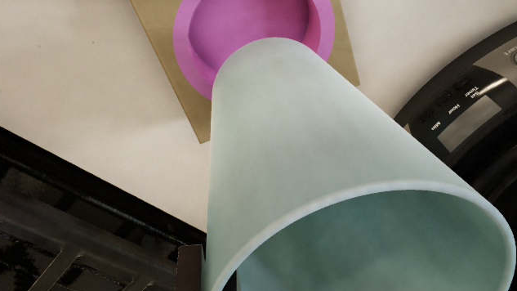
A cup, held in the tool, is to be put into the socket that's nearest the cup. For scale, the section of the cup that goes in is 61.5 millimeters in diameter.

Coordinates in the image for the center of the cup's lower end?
[269, 90]
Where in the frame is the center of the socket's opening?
[255, 38]
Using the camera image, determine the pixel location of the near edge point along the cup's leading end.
[250, 41]
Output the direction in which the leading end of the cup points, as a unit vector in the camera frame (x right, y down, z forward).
[-0.18, -0.56, 0.81]
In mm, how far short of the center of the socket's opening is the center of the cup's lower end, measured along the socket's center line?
25 mm
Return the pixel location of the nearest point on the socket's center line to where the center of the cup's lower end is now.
[264, 60]
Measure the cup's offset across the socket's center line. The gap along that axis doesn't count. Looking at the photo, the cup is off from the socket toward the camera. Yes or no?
No
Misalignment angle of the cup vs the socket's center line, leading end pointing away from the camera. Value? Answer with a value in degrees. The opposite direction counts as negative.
-1
